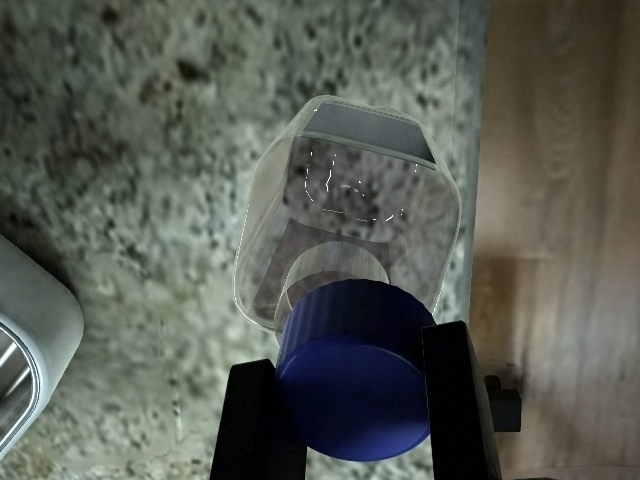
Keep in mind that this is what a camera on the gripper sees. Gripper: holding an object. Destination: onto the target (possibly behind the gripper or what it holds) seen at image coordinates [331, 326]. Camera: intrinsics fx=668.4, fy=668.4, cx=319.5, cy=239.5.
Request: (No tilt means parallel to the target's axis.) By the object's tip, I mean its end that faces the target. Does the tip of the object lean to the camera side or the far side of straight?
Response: It leans to the camera side, by 12°.
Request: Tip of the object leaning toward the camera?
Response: Yes
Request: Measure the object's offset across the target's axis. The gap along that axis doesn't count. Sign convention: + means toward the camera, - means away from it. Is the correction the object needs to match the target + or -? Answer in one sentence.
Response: The correction is -.
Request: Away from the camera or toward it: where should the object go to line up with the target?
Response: Away from it
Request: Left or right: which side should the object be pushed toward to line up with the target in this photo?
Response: left
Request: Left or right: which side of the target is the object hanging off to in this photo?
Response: right
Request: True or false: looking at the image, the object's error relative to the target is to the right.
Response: True
